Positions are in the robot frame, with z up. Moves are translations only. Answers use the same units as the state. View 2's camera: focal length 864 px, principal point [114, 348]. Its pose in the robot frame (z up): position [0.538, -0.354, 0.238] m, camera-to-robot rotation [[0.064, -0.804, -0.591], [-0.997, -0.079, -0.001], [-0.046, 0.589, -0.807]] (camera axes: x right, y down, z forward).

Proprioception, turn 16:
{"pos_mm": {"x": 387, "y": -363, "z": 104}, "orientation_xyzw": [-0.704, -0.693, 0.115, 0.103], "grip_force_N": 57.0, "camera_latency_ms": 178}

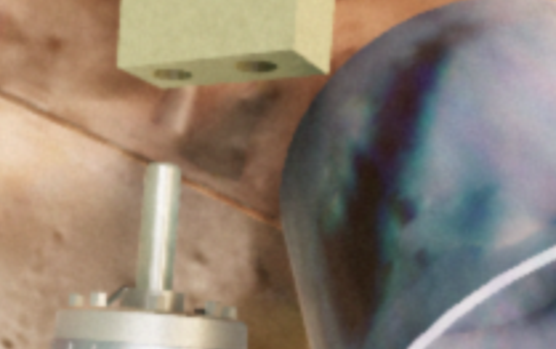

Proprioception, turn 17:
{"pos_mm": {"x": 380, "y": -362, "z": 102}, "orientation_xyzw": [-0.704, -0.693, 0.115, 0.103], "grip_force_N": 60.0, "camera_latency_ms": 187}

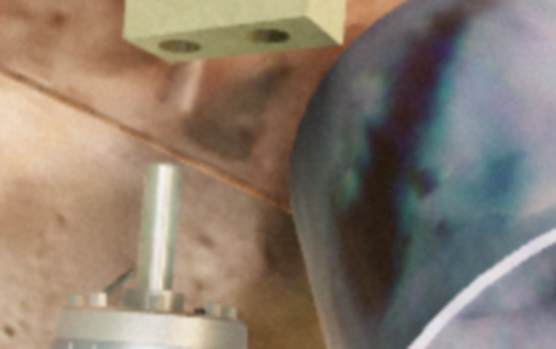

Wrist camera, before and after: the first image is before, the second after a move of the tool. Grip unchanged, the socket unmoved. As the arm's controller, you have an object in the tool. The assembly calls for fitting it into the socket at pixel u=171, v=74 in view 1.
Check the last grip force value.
60.0 N

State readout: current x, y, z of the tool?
{"x": 380, "y": -362, "z": 102}

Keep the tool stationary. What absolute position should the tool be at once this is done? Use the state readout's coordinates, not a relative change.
{"x": 380, "y": -362, "z": 102}

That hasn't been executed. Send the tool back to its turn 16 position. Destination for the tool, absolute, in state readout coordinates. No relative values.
{"x": 387, "y": -363, "z": 104}
